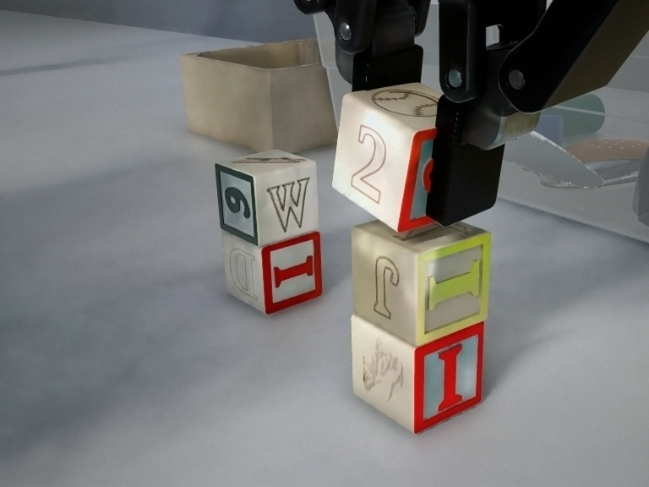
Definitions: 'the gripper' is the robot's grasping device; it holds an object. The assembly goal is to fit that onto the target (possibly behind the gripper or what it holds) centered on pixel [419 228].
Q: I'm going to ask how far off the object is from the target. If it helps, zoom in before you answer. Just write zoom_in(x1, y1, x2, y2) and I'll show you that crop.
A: zoom_in(210, 40, 530, 360)
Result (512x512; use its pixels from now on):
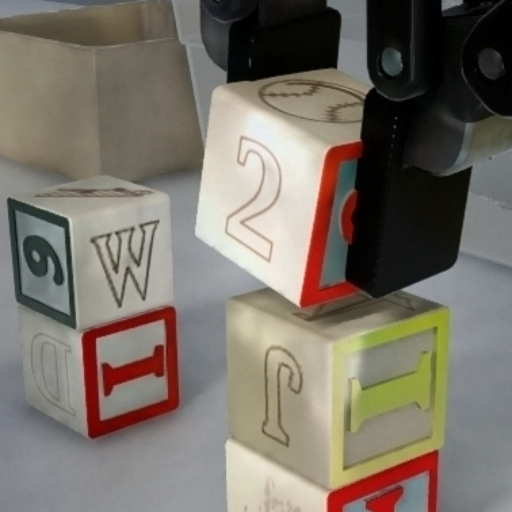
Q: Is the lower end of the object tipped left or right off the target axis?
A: Left
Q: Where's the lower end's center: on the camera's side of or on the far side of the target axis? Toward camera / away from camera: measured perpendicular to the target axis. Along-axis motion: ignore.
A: Camera's side
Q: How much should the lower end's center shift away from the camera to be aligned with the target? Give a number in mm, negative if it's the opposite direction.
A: 2
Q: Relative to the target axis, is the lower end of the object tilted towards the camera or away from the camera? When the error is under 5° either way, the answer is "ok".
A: Away
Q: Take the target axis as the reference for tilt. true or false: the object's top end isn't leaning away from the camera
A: true
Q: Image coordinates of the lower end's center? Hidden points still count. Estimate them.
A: [305, 257]
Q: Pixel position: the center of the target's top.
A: [335, 301]
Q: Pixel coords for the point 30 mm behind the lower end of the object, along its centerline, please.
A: [331, 104]
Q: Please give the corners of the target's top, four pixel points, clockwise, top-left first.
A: [222, 297], [340, 265], [452, 305], [330, 342]
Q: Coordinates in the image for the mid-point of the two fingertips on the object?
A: [334, 237]
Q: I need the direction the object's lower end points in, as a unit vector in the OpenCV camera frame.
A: [-0.11, 0.86, 0.50]
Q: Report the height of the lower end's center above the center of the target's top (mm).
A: 9 mm
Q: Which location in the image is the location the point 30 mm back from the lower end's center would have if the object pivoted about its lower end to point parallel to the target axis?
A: [304, 95]
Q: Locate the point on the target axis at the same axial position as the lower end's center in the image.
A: [336, 253]
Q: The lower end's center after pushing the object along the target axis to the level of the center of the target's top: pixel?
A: [305, 304]
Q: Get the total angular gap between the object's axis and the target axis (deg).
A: 13°
